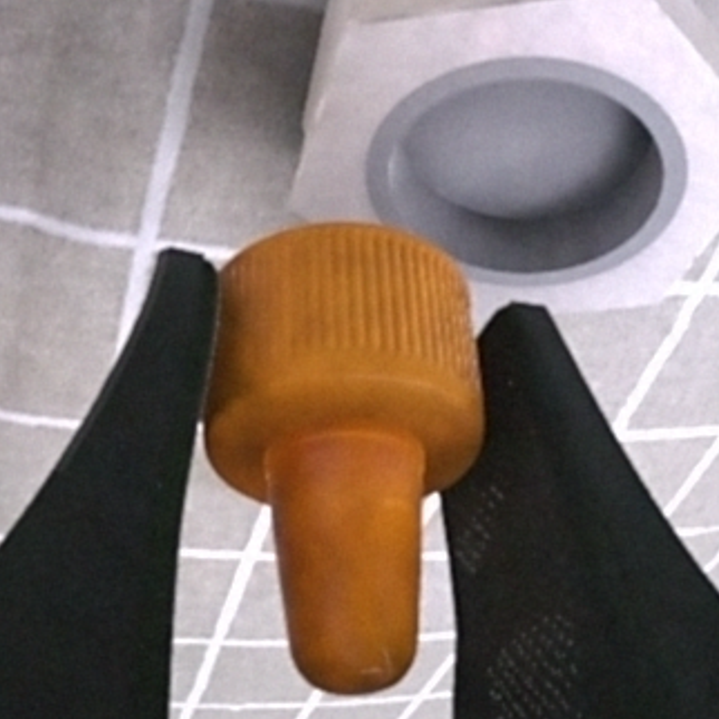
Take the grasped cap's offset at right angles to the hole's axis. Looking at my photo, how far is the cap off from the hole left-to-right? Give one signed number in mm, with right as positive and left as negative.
-22 mm

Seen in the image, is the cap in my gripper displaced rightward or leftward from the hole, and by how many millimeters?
Leftward, 22 mm

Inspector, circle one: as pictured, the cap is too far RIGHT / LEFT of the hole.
Left

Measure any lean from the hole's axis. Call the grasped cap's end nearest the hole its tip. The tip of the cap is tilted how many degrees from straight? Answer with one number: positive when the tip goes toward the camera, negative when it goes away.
-5°

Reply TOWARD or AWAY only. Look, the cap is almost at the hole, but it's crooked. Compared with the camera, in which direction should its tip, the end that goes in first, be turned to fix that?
TOWARD

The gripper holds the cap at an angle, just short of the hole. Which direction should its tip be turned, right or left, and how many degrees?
Right, 11 degrees

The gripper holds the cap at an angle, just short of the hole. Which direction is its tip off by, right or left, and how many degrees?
Left, 11 degrees

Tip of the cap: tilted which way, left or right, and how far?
11° to the left
